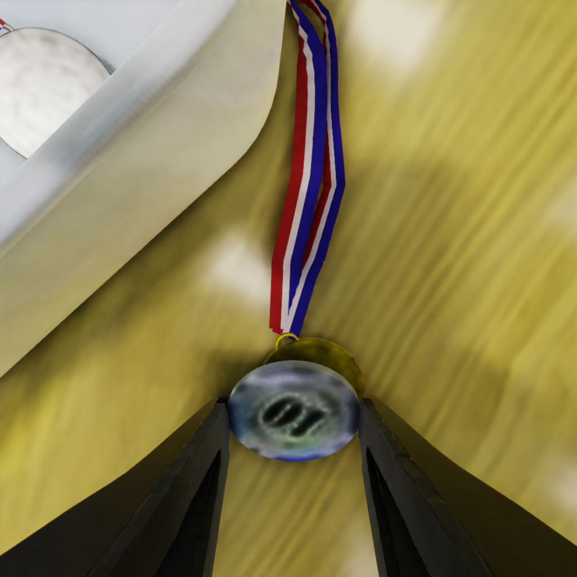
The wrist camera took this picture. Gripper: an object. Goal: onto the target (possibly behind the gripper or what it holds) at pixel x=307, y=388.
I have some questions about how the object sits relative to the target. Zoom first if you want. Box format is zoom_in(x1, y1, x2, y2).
zoom_in(150, 270, 370, 490)
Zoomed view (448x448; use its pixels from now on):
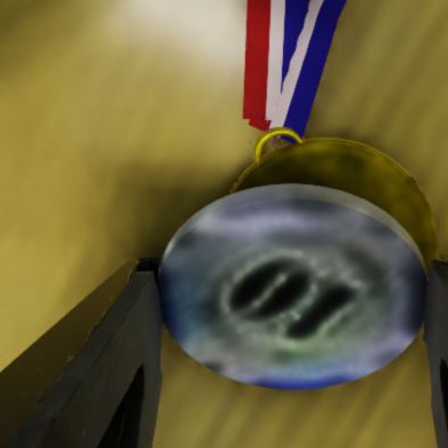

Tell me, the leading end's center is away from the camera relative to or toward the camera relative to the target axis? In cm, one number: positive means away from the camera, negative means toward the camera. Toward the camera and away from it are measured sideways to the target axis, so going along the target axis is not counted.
0.34

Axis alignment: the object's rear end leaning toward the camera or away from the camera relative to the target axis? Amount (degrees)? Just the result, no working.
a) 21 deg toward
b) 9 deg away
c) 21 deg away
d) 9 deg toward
c
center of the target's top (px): (321, 240)
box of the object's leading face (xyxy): [159, 182, 425, 371]
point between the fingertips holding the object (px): (292, 292)
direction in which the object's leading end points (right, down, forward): [0.02, -0.45, 0.89]
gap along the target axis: 0.87 cm
